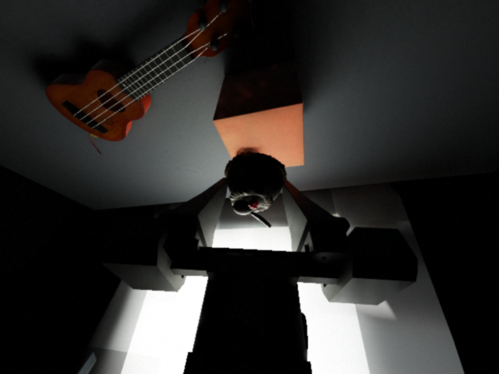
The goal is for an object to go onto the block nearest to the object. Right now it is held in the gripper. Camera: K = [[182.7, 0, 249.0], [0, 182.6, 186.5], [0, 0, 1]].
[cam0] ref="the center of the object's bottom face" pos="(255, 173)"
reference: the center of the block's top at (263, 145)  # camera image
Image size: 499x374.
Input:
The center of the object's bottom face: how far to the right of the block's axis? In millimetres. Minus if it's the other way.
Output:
-8.1
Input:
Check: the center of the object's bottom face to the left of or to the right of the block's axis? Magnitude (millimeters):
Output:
Left, 8.1 mm
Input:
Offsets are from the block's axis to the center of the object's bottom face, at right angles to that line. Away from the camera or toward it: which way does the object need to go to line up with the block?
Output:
away
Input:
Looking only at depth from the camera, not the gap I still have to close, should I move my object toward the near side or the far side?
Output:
Toward the far side.
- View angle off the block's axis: 44 deg
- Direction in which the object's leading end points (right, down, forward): [0.08, -0.83, 0.56]
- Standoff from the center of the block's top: 58.6 mm
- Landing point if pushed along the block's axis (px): (257, 135)
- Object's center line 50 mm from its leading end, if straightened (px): (253, 216)
